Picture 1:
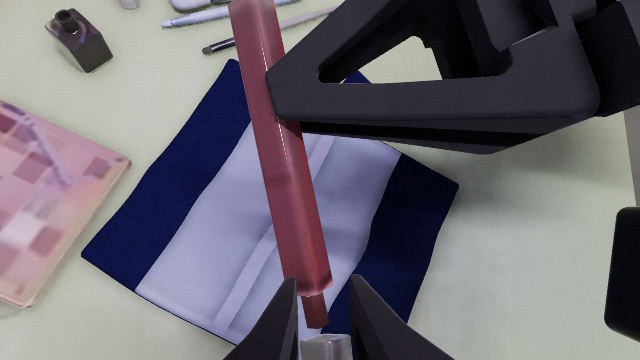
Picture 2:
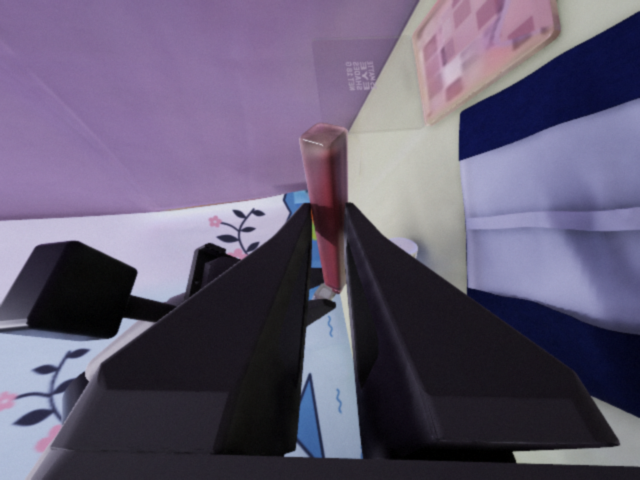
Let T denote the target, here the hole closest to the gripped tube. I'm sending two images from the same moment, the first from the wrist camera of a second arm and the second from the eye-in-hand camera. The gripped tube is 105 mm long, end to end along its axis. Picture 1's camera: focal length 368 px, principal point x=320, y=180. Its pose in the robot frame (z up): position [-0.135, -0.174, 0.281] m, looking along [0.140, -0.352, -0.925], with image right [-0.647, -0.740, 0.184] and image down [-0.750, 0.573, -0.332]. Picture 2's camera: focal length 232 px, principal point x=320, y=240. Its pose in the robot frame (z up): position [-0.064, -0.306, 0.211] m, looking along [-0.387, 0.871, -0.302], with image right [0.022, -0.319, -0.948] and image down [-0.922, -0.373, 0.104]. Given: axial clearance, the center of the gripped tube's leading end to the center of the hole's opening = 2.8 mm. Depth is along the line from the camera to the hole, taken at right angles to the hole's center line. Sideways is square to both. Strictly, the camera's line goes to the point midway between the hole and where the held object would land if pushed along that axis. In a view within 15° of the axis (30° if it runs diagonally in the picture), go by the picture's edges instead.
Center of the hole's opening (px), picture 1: x=325, y=337
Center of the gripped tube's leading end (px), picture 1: x=318, y=324
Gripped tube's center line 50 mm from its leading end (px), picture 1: x=286, y=169
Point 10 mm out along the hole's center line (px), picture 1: x=322, y=301
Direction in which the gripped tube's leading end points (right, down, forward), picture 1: [0.20, 0.98, -0.02]
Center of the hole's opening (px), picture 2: x=325, y=293
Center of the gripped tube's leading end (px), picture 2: x=337, y=289
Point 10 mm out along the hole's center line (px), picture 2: x=327, y=288
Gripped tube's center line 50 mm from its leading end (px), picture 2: x=332, y=243
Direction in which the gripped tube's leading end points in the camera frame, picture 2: [0.10, 0.62, 0.78]
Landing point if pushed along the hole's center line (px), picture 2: x=336, y=290
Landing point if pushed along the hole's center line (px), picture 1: x=318, y=333
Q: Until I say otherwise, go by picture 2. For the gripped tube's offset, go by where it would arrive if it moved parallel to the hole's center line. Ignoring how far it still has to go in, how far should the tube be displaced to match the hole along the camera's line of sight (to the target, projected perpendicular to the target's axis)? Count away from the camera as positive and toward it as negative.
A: -5.9 mm
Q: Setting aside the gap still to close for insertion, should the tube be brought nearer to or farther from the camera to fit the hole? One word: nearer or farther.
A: nearer
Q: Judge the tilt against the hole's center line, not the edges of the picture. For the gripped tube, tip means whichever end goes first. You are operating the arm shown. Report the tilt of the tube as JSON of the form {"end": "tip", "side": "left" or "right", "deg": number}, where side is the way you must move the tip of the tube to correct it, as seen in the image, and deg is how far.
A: {"end": "tip", "side": "left", "deg": 16}
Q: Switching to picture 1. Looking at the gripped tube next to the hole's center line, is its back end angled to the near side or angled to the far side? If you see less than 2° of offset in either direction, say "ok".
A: Near side
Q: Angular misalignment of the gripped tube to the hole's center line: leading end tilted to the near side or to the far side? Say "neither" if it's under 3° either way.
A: Far side
